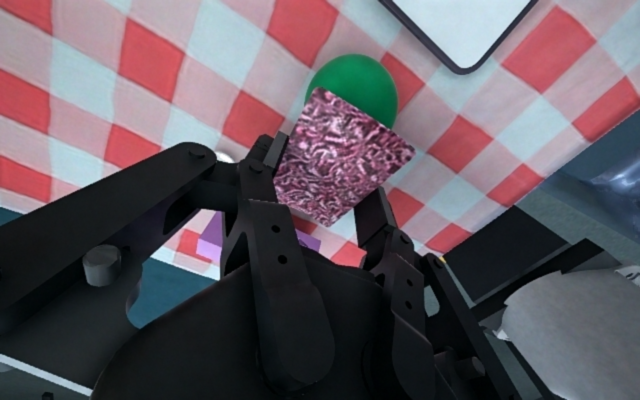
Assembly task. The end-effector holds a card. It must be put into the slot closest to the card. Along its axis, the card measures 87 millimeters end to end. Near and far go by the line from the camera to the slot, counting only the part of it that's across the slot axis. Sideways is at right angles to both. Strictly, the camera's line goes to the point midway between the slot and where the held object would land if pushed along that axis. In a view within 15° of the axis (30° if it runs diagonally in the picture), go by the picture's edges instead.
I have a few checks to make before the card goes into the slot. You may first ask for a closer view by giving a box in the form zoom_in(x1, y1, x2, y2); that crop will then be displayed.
zoom_in(210, 100, 410, 300)
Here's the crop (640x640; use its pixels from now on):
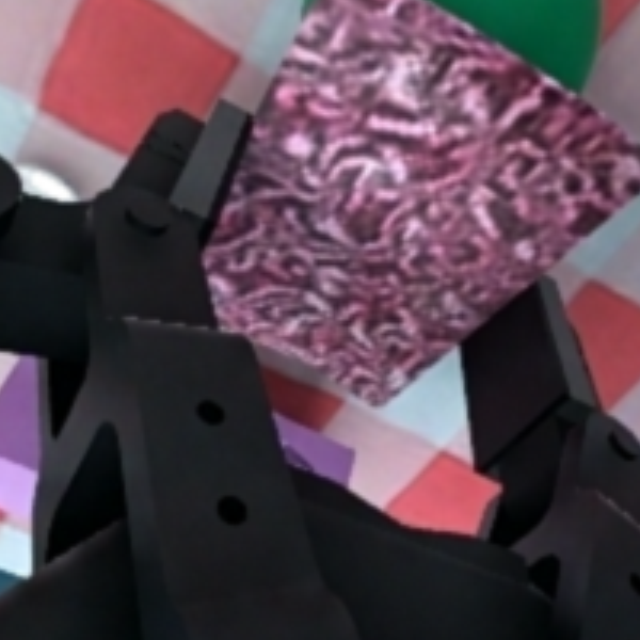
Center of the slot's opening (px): (221, 418)
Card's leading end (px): (273, 353)
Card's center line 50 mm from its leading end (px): (384, 220)
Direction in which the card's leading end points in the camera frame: [-0.47, 0.51, 0.72]
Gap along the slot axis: 41.8 mm
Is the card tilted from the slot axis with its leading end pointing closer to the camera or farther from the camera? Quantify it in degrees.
0 degrees
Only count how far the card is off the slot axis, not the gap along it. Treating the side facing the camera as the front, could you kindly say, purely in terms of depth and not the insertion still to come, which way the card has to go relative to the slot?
Toward the back
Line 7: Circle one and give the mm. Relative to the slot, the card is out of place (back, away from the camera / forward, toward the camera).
Forward, toward the camera, 3.8 mm
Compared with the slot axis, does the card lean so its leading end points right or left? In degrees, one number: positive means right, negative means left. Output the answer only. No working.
-1
